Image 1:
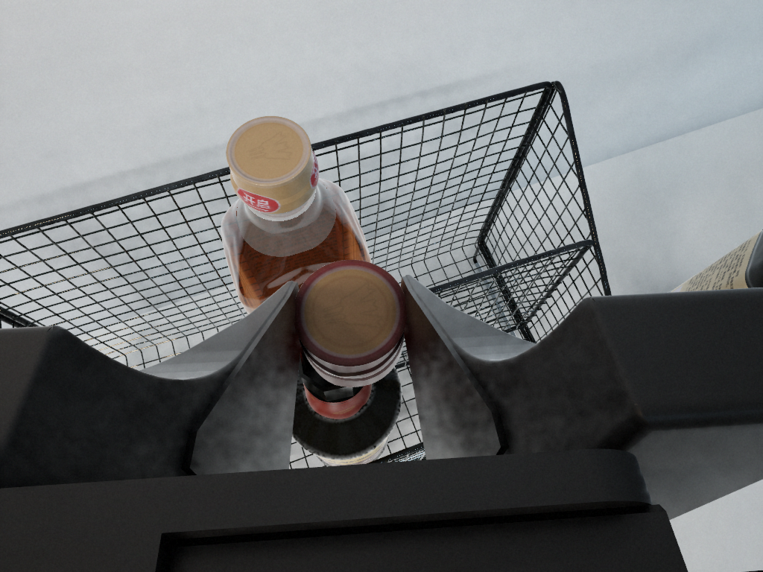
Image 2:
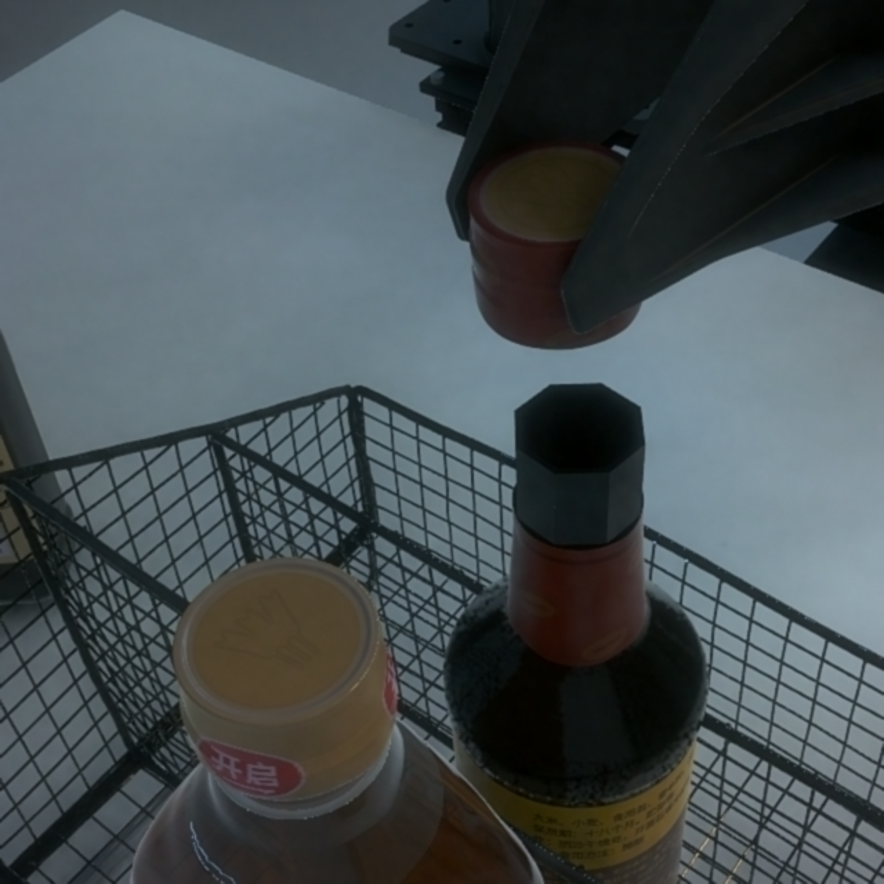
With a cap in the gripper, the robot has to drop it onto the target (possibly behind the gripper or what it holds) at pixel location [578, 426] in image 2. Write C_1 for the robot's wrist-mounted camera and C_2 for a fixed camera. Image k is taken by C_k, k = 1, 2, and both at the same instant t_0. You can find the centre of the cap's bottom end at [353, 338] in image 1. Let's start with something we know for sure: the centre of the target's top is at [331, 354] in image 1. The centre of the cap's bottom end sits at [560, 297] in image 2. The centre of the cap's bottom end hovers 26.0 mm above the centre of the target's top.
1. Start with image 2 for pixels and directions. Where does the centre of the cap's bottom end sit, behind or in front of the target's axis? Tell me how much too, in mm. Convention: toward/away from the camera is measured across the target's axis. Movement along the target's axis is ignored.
Behind, 8 mm
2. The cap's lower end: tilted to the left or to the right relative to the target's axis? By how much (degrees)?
Right, 1°
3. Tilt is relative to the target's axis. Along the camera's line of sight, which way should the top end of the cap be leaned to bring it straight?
Away from the camera
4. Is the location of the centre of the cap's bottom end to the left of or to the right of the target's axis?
Left
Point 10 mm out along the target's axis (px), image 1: [329, 347]
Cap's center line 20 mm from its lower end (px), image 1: [350, 315]
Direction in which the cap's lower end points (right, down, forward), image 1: [-0.01, 0.42, 0.91]
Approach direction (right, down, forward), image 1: [-0.03, 0.38, 0.92]
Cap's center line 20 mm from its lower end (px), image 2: [557, 212]
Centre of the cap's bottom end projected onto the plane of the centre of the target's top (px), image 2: [560, 398]
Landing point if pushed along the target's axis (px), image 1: [355, 359]
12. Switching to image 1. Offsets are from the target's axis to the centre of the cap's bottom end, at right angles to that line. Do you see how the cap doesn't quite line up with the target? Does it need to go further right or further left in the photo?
It needs to go further left.
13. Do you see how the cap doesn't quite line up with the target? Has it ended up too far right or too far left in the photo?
It's ended up too far right.
